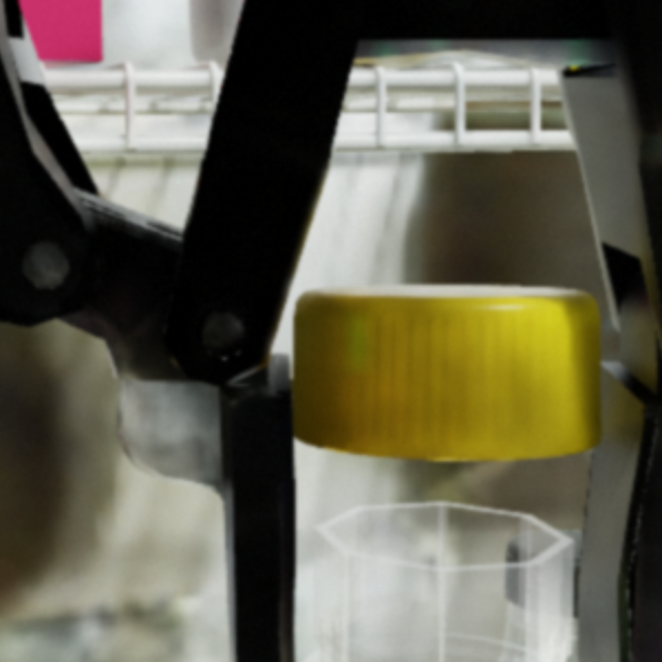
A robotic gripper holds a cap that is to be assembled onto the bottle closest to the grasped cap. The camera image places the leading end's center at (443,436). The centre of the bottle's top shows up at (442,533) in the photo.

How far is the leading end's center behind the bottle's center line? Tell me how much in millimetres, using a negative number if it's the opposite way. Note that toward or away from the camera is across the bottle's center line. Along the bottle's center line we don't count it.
1
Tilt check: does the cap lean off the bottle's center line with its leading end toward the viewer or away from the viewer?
Toward
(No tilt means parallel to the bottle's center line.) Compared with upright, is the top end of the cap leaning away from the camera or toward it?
away
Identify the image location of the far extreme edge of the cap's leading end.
(443,417)
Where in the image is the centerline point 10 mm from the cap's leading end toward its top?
(443,350)
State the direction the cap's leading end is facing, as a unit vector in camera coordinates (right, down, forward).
[0.00, 1.00, 0.03]
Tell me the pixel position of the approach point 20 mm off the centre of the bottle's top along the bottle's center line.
(444,360)
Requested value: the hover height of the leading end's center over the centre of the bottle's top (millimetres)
11
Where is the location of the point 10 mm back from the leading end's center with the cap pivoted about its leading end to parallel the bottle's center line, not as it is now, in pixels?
(444,350)
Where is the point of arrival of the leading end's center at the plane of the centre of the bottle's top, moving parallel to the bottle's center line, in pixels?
(441,531)
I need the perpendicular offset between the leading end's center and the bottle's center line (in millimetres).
1
